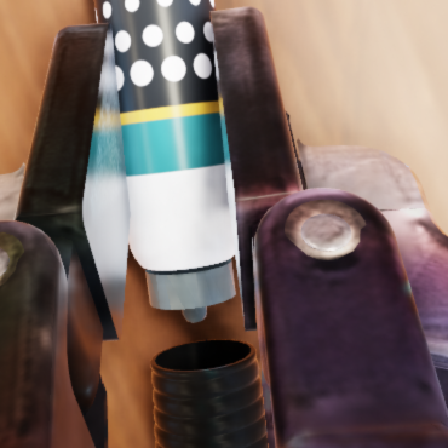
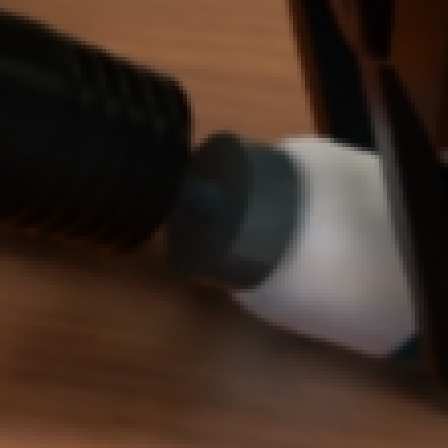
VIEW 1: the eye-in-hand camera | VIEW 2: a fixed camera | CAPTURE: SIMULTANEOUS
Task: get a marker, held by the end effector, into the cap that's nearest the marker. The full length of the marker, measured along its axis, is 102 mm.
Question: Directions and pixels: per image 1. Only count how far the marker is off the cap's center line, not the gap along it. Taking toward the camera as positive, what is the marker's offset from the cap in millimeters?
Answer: -1.8 mm
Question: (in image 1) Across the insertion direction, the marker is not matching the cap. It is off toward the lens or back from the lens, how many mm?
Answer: Back from the lens, 1.8 mm.
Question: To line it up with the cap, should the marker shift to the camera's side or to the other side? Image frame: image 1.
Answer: the camera's side
